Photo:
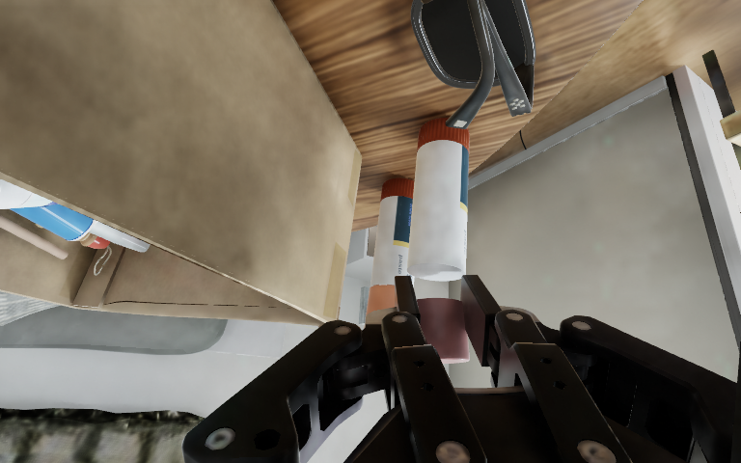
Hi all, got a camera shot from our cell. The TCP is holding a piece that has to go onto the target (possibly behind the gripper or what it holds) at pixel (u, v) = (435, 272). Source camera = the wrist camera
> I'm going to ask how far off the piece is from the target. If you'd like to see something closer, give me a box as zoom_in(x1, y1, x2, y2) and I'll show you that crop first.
zoom_in(360, 240, 480, 360)
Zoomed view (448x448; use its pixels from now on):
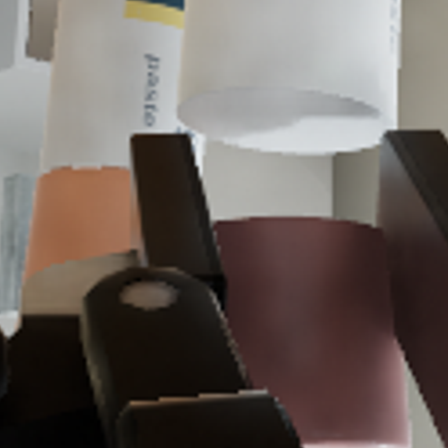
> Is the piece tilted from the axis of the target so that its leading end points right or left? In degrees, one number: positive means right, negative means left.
-5.8
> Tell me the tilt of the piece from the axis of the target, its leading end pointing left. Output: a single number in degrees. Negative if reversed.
5.8
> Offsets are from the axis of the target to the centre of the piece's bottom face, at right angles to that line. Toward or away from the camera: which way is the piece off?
Away from the camera
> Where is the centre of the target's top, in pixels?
(284, 122)
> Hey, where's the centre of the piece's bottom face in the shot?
(277, 242)
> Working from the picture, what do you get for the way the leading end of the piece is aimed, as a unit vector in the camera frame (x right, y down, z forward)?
[0.02, -0.92, 0.39]
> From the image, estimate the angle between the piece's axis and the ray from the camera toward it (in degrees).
77.6°
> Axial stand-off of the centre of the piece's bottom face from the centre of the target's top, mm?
14.3 mm
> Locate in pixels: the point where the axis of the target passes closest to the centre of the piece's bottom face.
(277, 237)
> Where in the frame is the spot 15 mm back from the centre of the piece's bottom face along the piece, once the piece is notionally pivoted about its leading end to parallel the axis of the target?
(270, 368)
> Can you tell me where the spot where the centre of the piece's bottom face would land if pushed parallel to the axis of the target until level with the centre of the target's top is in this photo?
(284, 128)
